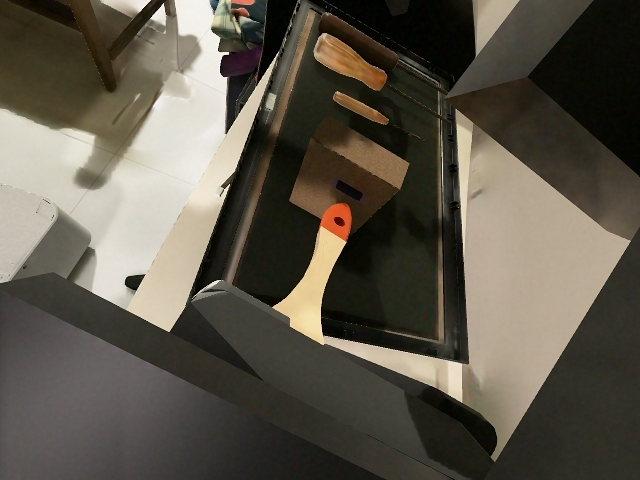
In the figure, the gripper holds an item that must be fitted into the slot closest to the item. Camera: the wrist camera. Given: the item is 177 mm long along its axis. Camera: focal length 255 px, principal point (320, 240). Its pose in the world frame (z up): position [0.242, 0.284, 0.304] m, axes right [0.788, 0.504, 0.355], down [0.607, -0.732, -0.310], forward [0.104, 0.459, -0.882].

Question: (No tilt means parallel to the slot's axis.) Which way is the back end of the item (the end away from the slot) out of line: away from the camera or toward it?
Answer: Toward it
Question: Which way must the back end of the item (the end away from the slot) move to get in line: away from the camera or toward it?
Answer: Away from the camera
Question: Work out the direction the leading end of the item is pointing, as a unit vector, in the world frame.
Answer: [-0.07, 0.97, -0.22]
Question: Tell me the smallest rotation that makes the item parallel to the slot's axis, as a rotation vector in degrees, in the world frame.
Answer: [13, 2, 3]
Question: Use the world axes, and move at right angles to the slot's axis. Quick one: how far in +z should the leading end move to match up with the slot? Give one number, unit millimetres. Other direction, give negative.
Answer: -1.1
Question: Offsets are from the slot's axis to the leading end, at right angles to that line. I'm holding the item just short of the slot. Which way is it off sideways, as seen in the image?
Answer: Right.
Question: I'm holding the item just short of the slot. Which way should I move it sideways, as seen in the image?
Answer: Left.
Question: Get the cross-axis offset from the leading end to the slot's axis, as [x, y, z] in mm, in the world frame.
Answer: [-2.4, -0.3, -1.1]
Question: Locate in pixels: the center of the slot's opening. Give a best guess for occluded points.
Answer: (348, 190)
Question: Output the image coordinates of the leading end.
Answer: (345, 206)
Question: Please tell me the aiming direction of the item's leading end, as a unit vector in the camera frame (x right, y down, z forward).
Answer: [0.36, -0.69, 0.63]
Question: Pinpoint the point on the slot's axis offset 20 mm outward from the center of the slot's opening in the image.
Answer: (340, 209)
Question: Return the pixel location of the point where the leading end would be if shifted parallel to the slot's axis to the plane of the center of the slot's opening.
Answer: (352, 191)
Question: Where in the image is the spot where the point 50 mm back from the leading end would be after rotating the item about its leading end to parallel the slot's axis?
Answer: (319, 259)
